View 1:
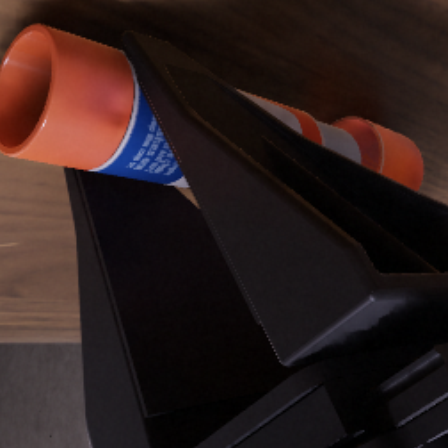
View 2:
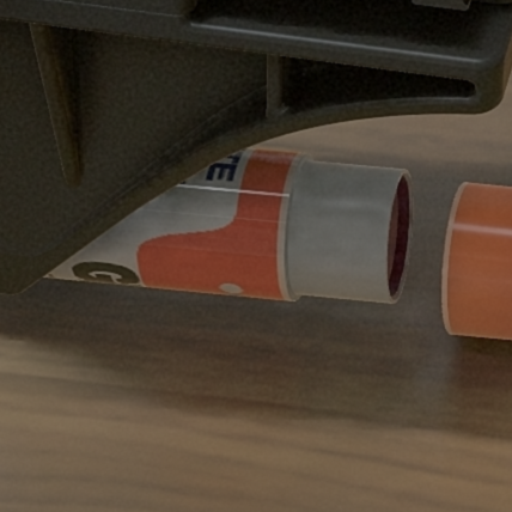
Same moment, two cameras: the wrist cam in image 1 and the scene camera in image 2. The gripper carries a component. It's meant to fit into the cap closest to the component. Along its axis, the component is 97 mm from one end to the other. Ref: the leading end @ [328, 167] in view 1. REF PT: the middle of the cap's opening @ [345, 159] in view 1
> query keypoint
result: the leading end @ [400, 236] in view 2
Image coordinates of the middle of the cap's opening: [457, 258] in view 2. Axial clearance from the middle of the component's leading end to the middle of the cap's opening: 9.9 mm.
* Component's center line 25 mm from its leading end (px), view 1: [271, 152]
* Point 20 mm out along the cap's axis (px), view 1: [304, 146]
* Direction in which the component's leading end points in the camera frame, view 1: [0.68, 0.18, 0.71]
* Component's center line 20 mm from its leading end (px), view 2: [291, 226]
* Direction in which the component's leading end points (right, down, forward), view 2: [0.98, 0.10, -0.18]
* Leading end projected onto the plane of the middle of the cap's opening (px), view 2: [454, 241]
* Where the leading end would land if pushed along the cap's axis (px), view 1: [348, 173]

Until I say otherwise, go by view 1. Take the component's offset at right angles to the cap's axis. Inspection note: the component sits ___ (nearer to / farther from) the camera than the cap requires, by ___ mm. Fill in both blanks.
Nearer to, 3 mm

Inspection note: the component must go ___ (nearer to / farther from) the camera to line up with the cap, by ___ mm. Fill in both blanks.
Farther from, 3 mm

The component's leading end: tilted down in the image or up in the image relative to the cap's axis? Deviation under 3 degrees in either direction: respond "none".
none

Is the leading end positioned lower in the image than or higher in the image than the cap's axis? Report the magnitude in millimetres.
4 mm lower

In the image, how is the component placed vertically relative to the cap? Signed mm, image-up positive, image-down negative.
-4 mm
